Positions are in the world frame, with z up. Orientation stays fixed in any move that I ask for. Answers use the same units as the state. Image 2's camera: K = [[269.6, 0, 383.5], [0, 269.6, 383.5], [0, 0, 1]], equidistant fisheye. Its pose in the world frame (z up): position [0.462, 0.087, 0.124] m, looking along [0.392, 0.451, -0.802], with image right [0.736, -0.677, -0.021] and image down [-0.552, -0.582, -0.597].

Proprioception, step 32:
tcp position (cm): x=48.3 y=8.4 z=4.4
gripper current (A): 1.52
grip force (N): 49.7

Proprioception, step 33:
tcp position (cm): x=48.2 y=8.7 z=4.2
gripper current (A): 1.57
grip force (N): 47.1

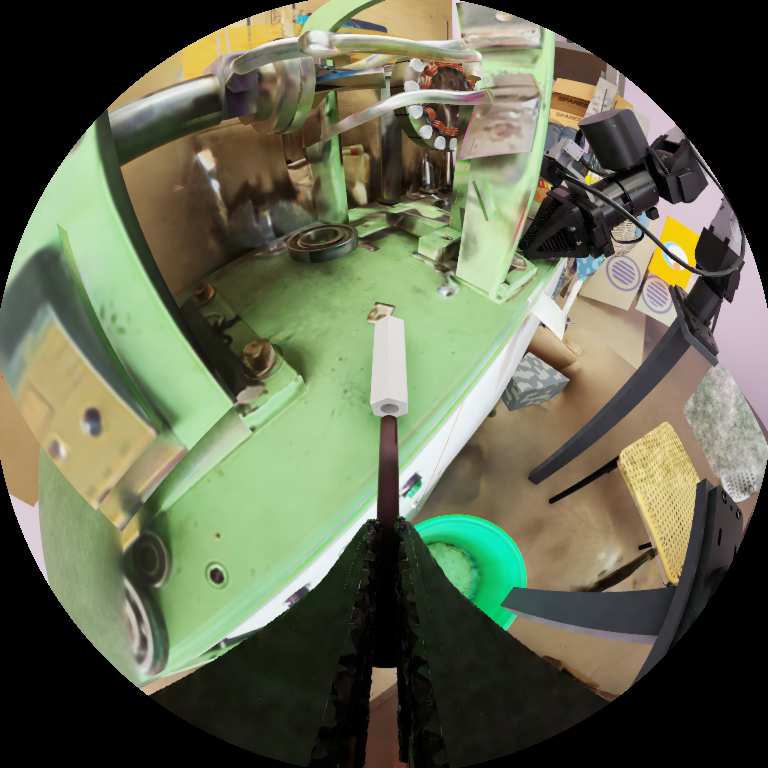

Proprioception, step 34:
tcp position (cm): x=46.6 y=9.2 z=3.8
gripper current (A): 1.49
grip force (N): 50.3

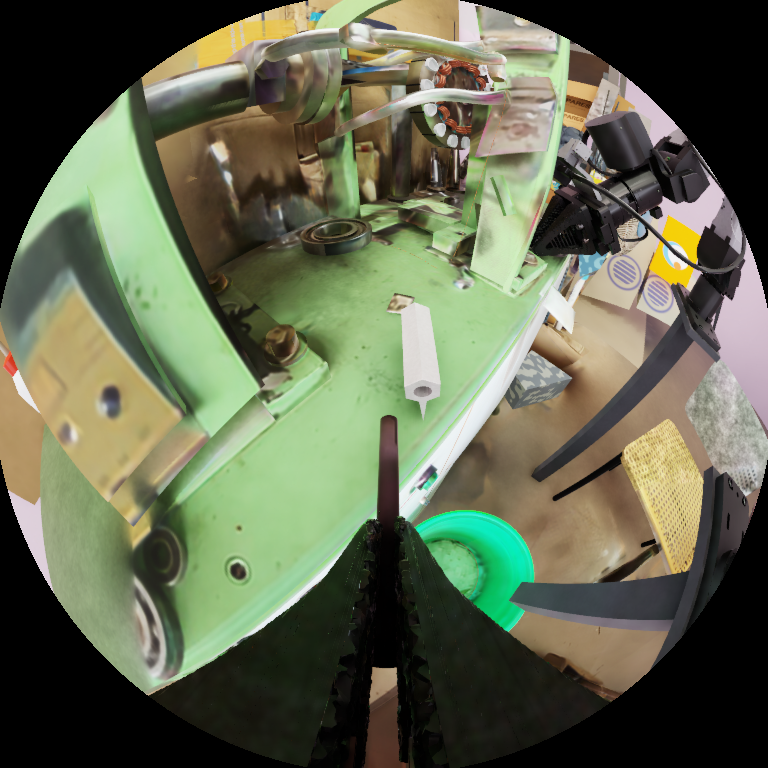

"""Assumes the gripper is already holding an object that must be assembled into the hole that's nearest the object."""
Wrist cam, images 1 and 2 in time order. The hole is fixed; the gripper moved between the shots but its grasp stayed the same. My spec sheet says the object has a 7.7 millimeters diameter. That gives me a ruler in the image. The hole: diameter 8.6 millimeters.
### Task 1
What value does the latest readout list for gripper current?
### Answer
1.49 A
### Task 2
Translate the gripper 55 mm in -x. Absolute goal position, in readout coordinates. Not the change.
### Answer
x=41.1 y=9.2 z=3.8
